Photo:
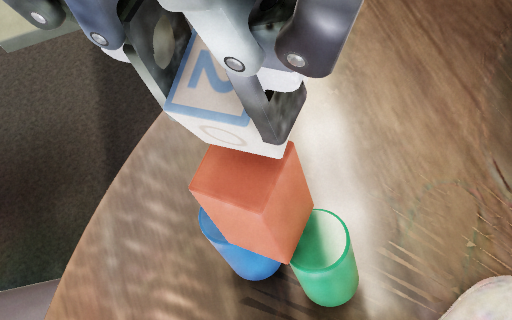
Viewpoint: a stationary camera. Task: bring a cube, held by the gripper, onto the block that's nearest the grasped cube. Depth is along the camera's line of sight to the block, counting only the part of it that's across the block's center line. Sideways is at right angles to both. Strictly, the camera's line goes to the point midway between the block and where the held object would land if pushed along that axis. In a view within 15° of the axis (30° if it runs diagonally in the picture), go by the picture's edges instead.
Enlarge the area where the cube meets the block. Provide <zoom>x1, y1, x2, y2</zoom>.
<zoom>150, 0, 420, 270</zoom>
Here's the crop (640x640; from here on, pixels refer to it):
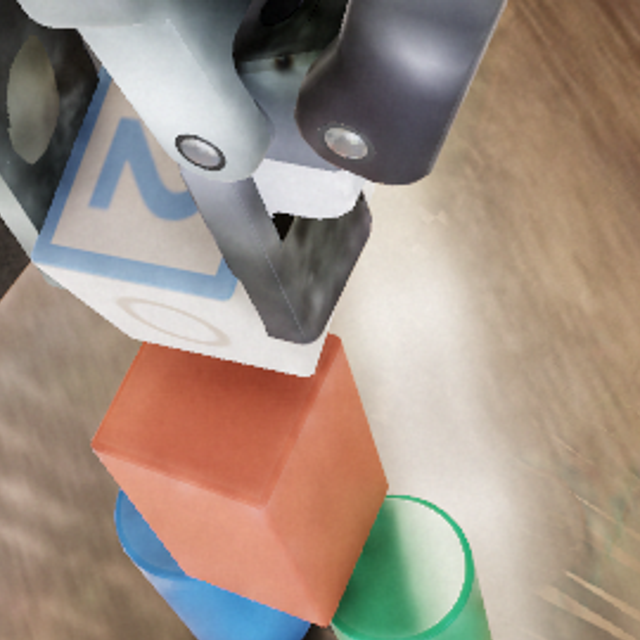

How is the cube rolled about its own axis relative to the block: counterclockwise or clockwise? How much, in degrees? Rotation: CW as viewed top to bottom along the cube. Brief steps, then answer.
Across its bottom, its midline runs from (219, 359) to (285, 166)
Matched to the block, that would run from (214, 358) to (290, 167)
So it's rolled about 3° counterclockwise
Answer: Counterclockwise, 3°

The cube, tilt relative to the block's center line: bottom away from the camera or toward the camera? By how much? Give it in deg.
Away, 2°

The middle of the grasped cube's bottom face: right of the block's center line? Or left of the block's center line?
Right

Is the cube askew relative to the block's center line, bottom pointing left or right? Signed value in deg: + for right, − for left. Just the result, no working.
12

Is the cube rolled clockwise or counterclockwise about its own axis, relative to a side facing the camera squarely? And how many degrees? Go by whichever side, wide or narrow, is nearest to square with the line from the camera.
Counterclockwise, 30°

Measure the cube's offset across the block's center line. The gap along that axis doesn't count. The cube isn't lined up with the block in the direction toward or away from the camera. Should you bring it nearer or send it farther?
Nearer

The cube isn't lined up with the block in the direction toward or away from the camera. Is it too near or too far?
Too far

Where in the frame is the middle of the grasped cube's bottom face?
(252, 261)

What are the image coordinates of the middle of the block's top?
(214, 389)

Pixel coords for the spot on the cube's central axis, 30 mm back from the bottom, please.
(163, 171)

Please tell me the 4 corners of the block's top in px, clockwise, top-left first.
(170, 280), (343, 333), (262, 509), (85, 445)

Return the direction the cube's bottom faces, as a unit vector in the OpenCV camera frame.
[0.38, 0.31, 0.87]

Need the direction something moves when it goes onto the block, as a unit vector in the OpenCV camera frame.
[0.21, 0.44, 0.87]

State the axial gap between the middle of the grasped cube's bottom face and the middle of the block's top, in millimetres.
13.0 mm

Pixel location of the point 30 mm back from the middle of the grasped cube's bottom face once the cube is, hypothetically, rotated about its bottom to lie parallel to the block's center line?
(203, 140)

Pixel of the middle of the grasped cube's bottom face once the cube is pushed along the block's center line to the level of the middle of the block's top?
(270, 305)

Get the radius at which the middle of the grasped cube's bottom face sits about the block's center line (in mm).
16.0 mm
